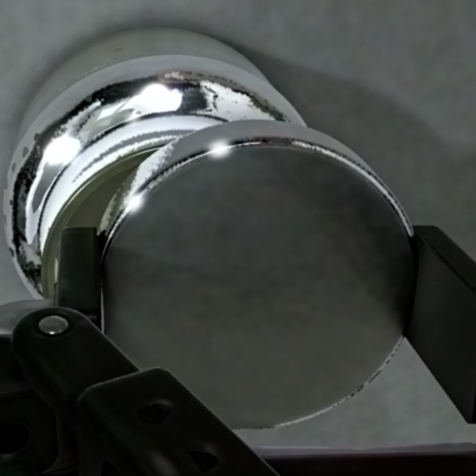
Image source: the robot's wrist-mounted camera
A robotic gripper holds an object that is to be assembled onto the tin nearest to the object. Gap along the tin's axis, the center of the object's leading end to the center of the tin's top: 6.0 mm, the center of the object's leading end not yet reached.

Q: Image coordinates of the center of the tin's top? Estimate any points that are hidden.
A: [182, 274]

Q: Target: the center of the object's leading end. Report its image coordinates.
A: [246, 266]

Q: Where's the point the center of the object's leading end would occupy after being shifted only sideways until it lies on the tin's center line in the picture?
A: [186, 289]

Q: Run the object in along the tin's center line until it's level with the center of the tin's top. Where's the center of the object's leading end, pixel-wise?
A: [240, 252]

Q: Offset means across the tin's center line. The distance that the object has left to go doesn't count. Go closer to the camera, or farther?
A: Farther.

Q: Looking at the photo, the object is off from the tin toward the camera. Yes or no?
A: Yes

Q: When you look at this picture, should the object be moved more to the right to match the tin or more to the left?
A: left

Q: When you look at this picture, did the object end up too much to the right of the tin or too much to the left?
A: right

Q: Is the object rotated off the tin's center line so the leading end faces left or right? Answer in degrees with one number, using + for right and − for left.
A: 1.3

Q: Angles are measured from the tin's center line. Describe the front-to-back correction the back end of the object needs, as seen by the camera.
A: Leaning away from the camera

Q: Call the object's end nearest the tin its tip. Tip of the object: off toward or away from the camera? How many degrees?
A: Away, 4.4°

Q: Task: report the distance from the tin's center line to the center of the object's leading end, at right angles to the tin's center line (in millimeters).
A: 13.3 mm
